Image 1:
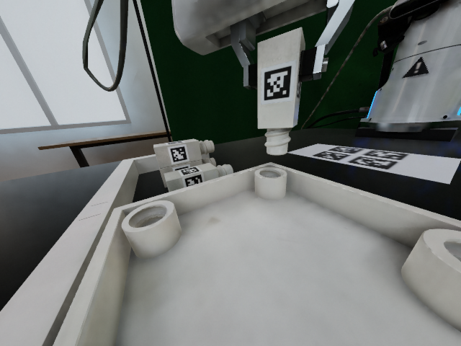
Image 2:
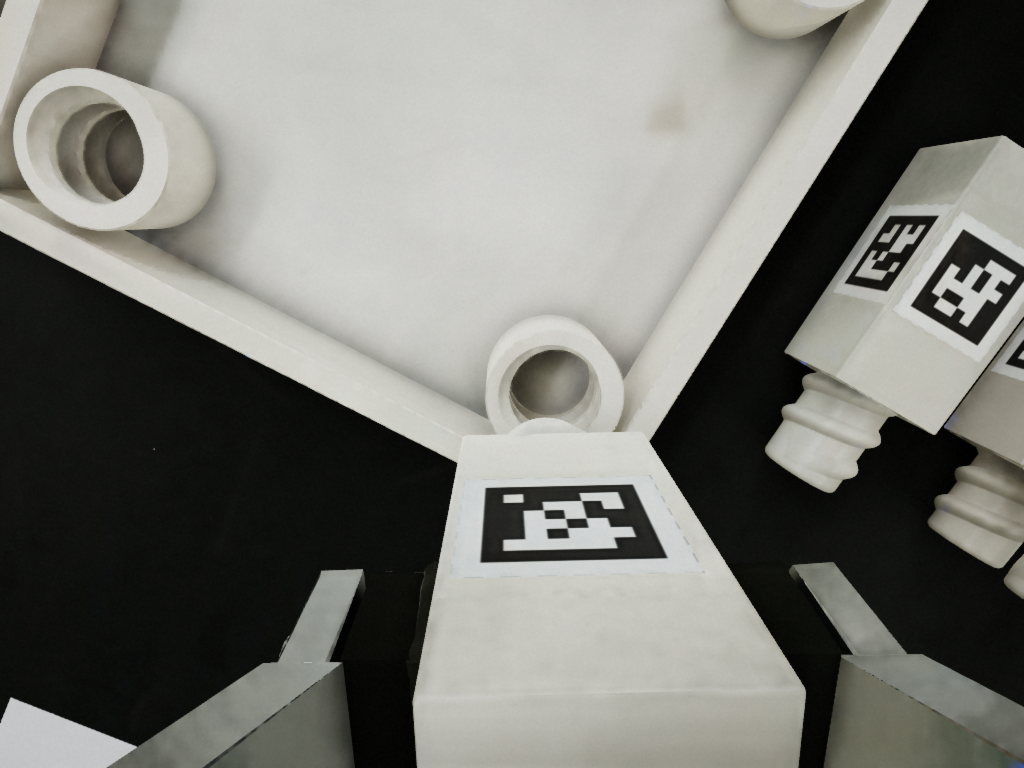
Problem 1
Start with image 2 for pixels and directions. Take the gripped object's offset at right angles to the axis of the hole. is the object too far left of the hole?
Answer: yes

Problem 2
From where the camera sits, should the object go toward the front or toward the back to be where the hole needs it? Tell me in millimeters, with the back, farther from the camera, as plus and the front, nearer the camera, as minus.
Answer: -8.3 mm
